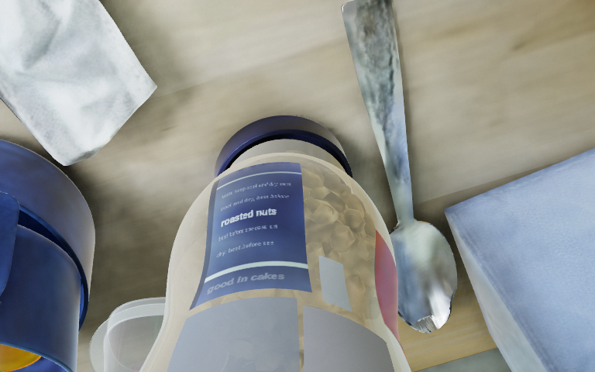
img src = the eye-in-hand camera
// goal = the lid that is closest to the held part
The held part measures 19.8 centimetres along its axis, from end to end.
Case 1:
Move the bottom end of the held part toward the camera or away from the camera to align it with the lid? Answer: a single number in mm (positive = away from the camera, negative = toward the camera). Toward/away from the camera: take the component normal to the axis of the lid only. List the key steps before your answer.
Leading end at [286, 200], lid at [285, 192]
Gap along the axis ≈ 7.0 mm
Pushed straight in, it lands at [284, 192]
Its miss has a component of 0.4 px toward the camera
Scale that way ≈ 1.77 px/mm
Offset = 0.4 / 1.77 = 0.2 mm
Answer: 0.2
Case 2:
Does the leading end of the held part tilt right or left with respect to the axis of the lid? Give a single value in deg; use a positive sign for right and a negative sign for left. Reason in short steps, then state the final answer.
Leading end at [286, 200]
50 mm back along its center line: [285, 260]
If it were straight, that would be at [302, 270]
The difference has a component of 14.2 px left
At about 2.58 px/mm, that's 14.2 / 2.58 = 5.5 mm
Its back end leans asin(5.5 / 50) = 6° that way, so its leading end points right
Answer: 6
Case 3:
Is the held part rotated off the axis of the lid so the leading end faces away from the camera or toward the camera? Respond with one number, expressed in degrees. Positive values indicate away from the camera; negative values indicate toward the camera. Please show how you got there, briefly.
If it were straight, the held part would be seen about 34° from end-on
It's seen about 28° from end-on
Its back end leans 34 - 28 = 6° toward the camera, so its leading end points away from the camera
Answer: 6
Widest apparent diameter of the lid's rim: 131 px
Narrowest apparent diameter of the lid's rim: 109 px
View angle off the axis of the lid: 33°
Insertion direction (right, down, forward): [-0.14, -0.53, 0.84]
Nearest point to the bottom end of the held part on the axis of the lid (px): [286, 200]
